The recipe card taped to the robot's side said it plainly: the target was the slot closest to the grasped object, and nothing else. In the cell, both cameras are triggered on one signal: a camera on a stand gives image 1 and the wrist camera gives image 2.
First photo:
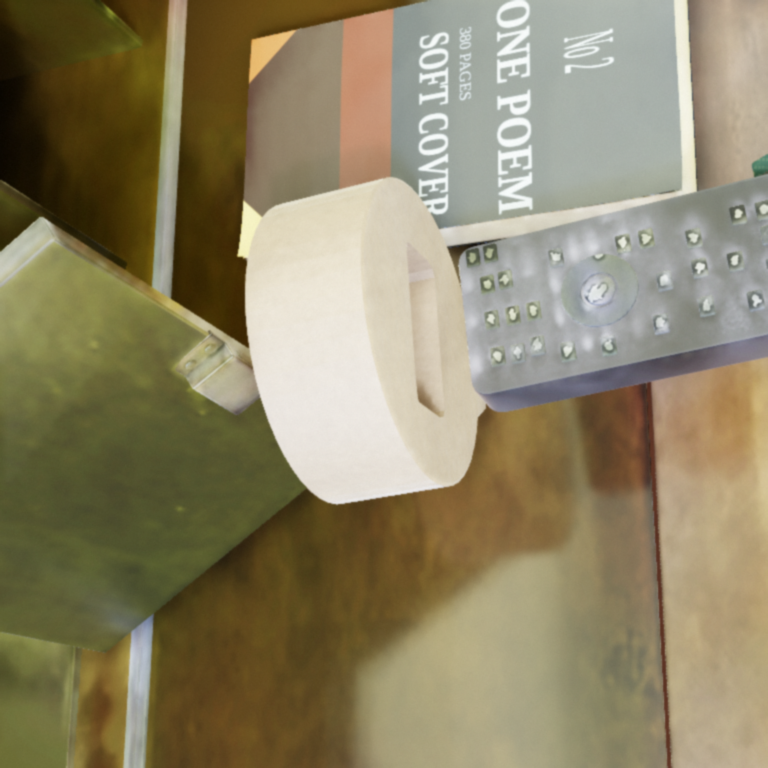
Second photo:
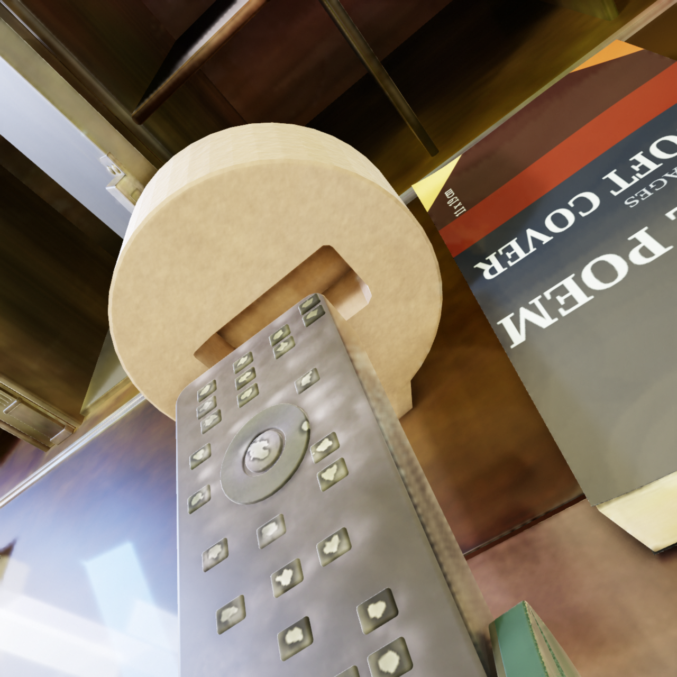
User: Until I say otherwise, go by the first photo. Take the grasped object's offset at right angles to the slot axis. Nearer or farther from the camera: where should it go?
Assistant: farther
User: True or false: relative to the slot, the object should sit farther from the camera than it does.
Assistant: True
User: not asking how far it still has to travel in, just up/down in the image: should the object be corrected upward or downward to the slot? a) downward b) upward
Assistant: b
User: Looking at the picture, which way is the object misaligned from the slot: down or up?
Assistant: Down
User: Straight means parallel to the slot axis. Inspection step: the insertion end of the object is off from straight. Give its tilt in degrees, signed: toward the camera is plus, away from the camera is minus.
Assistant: 3°
